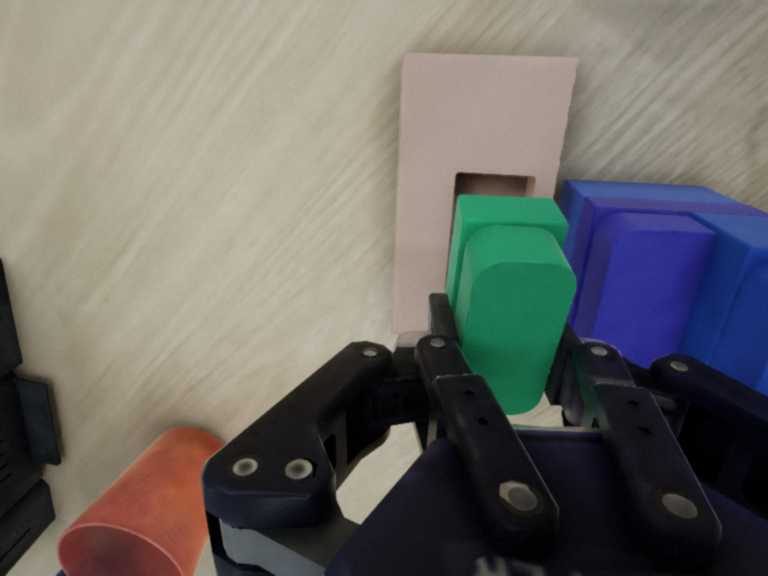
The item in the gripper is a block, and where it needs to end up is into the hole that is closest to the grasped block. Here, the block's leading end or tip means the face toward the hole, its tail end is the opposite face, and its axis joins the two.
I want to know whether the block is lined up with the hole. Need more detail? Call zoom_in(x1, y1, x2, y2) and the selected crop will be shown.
zoom_in(320, 80, 670, 430)
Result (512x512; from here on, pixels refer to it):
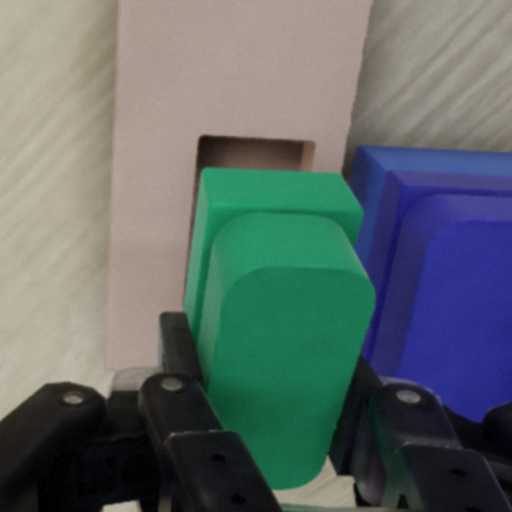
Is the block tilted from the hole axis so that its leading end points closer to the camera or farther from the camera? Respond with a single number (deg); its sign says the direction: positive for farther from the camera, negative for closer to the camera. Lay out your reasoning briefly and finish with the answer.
If it were straight, the block would be seen about 23° from end-on
It's seen about 34° from end-on
Its tail end leans 34 - 23 = 11° farther from the camera, so its leading end points closer to the camera
Answer: -11
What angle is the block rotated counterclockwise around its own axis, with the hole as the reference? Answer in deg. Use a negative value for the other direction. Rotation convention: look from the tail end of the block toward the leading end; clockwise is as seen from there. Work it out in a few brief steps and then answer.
Across its leading end, its midline runs from [186, 284] to [313, 290]
Matched to the hole, that would run from [186, 284] to [313, 289]
So it's rolled about 1° clockwise
Answer: -1
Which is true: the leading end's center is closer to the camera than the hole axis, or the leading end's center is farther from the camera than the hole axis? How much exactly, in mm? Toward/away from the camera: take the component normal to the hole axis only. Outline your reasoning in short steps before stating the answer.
Leading end at [249, 287], hole at [243, 244]
Gap along the axis ≈ 40.1 mm
Pushed straight in, it lands at [239, 235]
Its miss has a component of 9.9 px closer to the camera
Scale that way ≈ 3.11 px/mm
Offset = 9.9 / 3.11 = 3.2 mm
Answer: closer, 3.2 mm
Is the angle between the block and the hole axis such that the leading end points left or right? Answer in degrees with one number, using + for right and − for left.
-2
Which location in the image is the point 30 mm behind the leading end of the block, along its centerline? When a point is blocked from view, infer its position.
[269, 364]
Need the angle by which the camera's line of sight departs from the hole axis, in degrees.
20 deg
